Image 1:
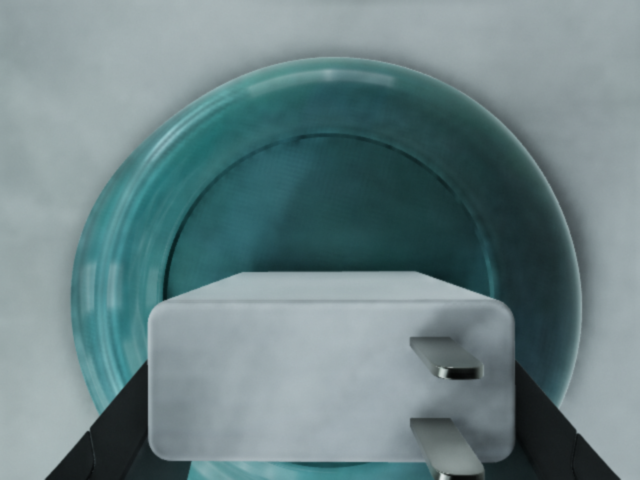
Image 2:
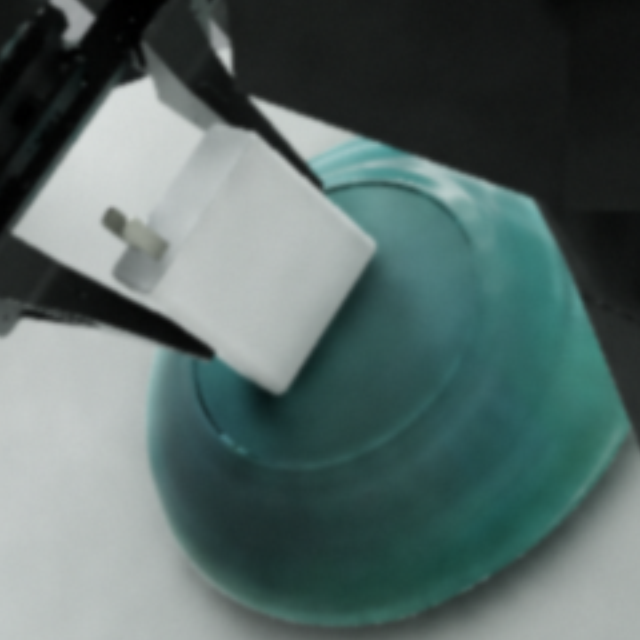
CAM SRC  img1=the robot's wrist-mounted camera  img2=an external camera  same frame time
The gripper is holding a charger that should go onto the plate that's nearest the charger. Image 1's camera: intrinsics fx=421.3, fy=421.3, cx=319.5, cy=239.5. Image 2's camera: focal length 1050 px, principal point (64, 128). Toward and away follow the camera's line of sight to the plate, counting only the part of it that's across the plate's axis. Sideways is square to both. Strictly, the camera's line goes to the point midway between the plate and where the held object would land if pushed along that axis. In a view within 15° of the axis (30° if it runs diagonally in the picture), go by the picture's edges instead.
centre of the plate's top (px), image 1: (329, 293)
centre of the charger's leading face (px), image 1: (329, 313)
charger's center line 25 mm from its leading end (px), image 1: (329, 331)
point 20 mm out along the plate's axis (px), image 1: (328, 296)
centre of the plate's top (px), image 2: (322, 318)
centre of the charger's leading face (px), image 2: (306, 309)
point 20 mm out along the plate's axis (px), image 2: (288, 287)
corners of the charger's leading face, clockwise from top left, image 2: (329, 227), (381, 244), (282, 399), (235, 371)
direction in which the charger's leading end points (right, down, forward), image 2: [0.71, 0.58, 0.41]
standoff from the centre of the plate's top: 1.9 mm
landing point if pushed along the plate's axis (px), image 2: (310, 311)
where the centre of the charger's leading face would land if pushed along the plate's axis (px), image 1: (329, 313)
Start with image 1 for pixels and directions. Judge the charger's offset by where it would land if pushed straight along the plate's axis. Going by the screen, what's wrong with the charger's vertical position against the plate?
It's low
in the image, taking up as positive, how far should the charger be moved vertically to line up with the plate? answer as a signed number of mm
+6.0 mm
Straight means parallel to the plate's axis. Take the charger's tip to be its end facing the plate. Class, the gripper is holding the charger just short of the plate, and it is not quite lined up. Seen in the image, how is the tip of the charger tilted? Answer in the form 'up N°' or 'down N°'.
up 5°
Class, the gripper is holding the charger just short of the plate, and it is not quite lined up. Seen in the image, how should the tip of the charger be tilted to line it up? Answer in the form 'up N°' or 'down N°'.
down 5°
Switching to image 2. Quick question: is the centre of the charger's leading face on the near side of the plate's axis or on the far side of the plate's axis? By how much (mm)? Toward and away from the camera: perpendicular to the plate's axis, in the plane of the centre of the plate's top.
5.8 mm to the far side
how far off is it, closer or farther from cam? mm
farther, 5.8 mm
